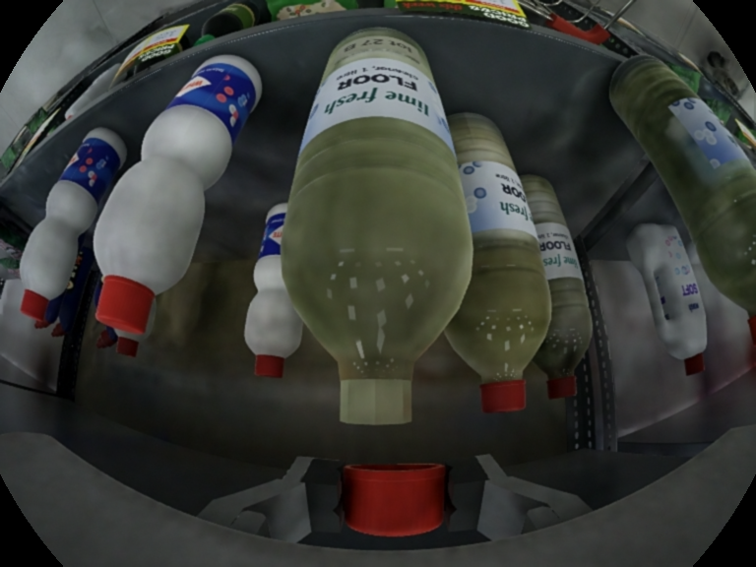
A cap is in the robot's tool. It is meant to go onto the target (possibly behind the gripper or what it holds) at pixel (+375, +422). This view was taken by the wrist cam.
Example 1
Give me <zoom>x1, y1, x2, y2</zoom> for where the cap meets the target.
<zoom>300, 340, 520, 560</zoom>
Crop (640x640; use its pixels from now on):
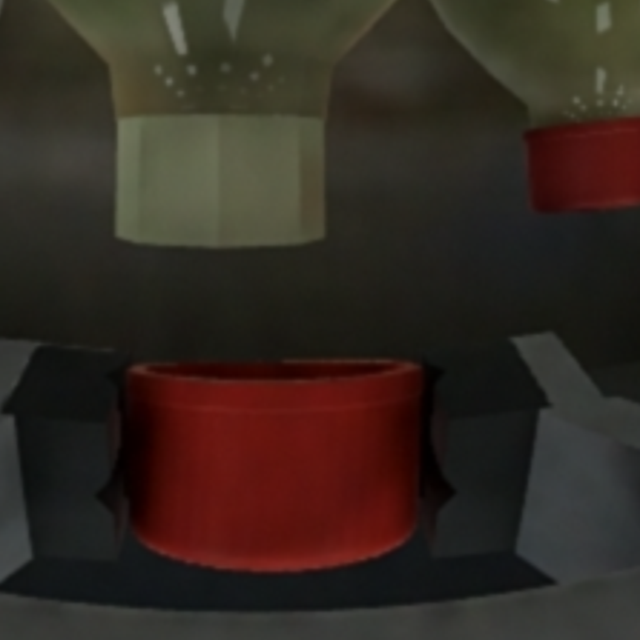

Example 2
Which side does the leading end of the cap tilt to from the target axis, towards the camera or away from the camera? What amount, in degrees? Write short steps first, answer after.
Leading end at (274, 370)
10 mm back along its center line: (274, 459)
If it were straight, that would be at (274, 455)
The difference has a component of 4.3 px towards the camera
At about 2.85 px/mm, that's 4.3 / 2.85 = 1.5 mm
Its tail end leans asin(1.5 / 10) = 9° that way, so its leading end points away from the camera
=> 9 degrees away
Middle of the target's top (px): (219, 239)
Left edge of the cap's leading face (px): (125, 366)
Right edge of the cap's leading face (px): (422, 363)
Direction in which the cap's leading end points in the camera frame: [0.01, -0.85, 0.53]
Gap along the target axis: 13.4 mm
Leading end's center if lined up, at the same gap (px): (218, 342)
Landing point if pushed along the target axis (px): (274, 249)
